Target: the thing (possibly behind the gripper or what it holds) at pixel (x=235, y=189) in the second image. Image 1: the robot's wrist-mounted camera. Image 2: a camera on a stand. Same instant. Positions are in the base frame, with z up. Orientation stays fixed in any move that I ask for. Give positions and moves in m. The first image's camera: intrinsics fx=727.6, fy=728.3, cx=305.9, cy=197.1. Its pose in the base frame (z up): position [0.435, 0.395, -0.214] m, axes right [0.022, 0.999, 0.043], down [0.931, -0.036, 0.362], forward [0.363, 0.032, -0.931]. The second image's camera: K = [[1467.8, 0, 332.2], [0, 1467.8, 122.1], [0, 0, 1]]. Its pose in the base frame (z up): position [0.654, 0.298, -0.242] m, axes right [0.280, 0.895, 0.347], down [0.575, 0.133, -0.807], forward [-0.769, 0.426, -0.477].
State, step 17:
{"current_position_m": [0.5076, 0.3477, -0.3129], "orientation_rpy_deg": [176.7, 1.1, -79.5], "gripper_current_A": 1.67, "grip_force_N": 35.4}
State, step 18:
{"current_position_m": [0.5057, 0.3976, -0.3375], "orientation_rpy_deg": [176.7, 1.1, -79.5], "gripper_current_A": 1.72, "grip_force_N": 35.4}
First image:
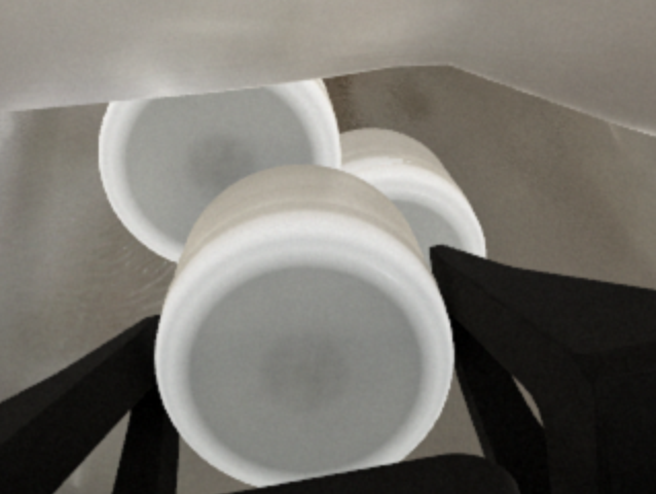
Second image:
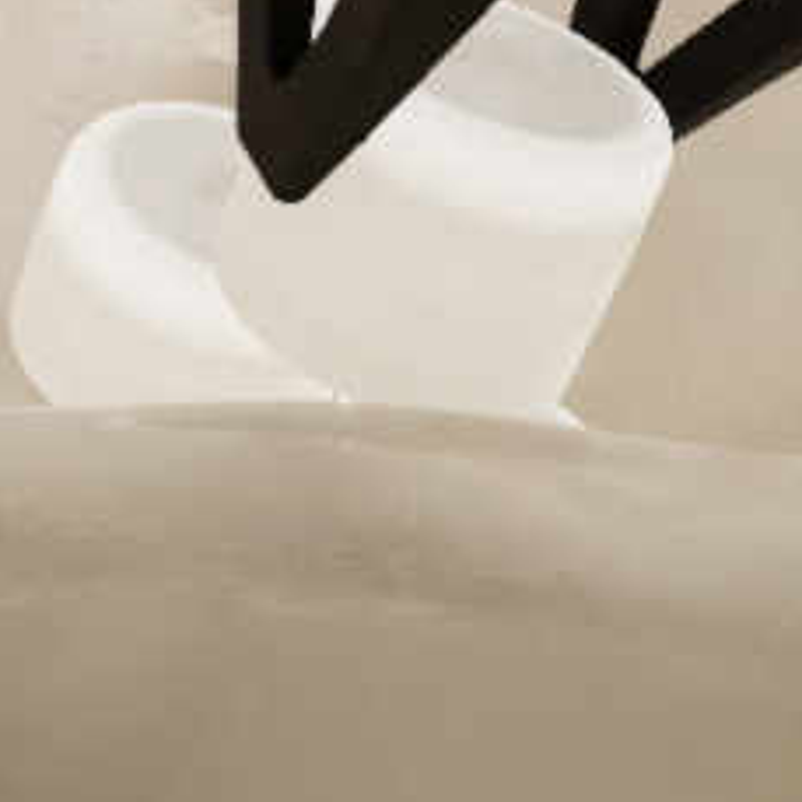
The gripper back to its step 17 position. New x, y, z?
[0.5076, 0.3477, -0.3129]

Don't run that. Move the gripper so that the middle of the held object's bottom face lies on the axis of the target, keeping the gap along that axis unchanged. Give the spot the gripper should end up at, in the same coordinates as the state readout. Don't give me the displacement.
[0.4795, 0.3806, -0.3375]

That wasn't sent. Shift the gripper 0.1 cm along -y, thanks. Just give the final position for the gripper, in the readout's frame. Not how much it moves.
[0.5057, 0.3966, -0.3375]
